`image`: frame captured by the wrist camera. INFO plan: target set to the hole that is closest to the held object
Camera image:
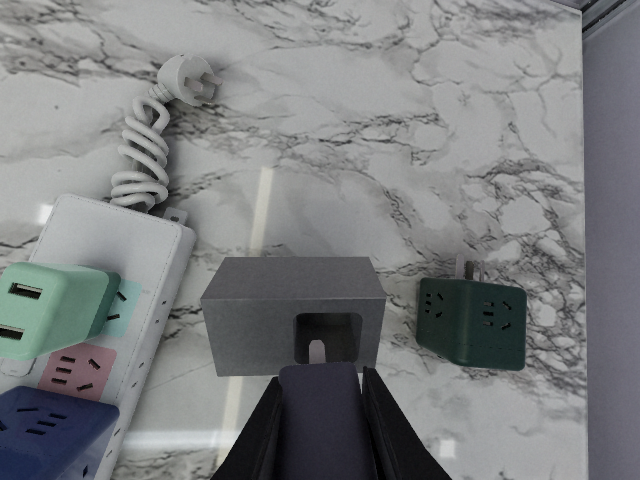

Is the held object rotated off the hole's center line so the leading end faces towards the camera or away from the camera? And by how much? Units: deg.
4 degrees towards

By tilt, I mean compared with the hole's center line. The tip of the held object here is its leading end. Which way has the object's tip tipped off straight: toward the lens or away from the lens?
Toward the lens, by 4°.

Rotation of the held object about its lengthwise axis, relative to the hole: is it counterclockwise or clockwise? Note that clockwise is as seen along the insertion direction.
counterclockwise

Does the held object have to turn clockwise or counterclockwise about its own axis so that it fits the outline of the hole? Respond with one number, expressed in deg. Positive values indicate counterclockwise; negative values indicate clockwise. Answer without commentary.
-3

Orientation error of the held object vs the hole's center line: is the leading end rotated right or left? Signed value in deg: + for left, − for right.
0

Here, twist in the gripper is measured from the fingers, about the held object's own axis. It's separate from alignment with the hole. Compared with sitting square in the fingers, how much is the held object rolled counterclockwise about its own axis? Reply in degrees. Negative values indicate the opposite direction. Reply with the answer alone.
1

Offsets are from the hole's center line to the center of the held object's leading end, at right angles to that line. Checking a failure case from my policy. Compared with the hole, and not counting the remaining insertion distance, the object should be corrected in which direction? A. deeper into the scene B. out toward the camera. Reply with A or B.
A

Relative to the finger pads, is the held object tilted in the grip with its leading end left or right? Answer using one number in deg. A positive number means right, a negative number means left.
-1

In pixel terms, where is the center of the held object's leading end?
(316, 350)

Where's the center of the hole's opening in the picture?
(327, 340)

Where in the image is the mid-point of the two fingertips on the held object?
(319, 387)

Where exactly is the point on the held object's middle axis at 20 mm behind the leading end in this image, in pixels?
(319, 398)

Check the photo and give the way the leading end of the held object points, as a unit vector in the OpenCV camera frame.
[-0.05, -0.48, 0.87]

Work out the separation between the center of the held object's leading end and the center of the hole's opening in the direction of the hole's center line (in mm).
11.6

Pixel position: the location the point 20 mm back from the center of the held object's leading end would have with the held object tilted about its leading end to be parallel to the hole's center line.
(318, 396)

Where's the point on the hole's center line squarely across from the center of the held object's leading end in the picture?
(328, 360)

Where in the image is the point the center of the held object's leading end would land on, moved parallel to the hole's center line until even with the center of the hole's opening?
(316, 330)

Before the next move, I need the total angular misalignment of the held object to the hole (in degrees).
4
